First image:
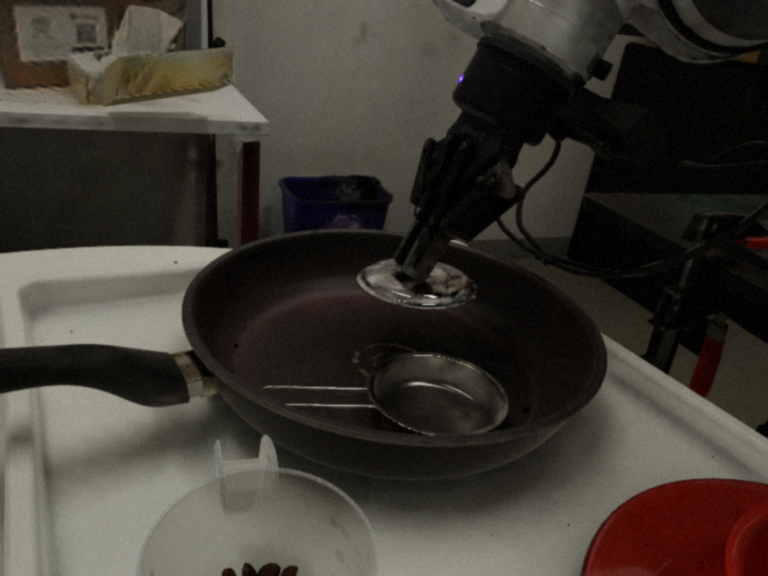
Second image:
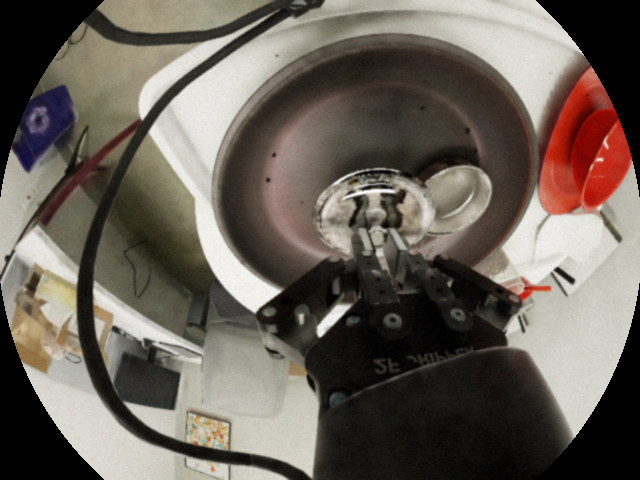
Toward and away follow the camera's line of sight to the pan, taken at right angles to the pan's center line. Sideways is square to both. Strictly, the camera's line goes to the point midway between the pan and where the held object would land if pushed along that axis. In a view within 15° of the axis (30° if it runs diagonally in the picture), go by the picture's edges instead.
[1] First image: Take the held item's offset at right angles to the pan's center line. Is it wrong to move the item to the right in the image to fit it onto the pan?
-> Yes

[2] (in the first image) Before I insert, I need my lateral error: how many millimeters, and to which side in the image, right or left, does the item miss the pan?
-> 12.9 mm, right

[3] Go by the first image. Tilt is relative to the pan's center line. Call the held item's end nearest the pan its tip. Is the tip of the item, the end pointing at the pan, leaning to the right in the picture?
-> Yes

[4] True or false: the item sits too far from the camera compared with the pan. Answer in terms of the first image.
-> True

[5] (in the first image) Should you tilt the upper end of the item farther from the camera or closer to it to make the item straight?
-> closer

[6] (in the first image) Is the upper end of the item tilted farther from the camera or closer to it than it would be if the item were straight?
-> farther
